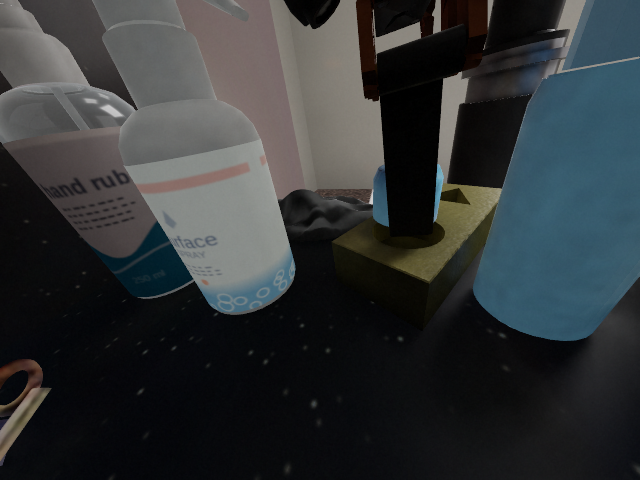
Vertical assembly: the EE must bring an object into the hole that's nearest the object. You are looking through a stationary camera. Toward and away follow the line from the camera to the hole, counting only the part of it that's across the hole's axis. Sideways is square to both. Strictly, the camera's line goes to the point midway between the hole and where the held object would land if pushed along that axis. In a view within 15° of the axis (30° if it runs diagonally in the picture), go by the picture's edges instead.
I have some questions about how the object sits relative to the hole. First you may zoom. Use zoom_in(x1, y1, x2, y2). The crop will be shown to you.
zoom_in(350, 160, 470, 280)
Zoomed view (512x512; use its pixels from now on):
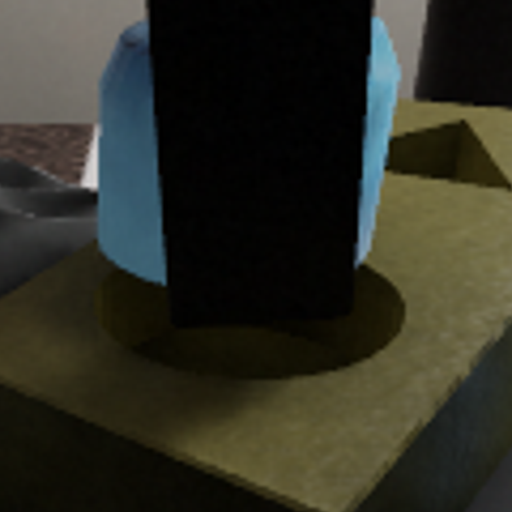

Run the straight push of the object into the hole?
No. Move the object 2.4 mm right and 13.6 mm towards the camera. Then push it straight in.
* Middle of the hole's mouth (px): x=240, y=299
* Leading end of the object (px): x=227, y=232
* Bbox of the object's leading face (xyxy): [97, 183, 370, 293]
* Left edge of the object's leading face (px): x=98, y=228
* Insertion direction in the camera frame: [0.15, 0.85, 0.51]
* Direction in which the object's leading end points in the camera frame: [0.13, 0.85, 0.52]
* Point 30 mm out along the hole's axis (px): x=254, y=90
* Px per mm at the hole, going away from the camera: 3.4
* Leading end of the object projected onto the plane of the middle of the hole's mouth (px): x=225, y=256
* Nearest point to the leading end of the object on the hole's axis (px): x=242, y=274
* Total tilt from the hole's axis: 1.6°
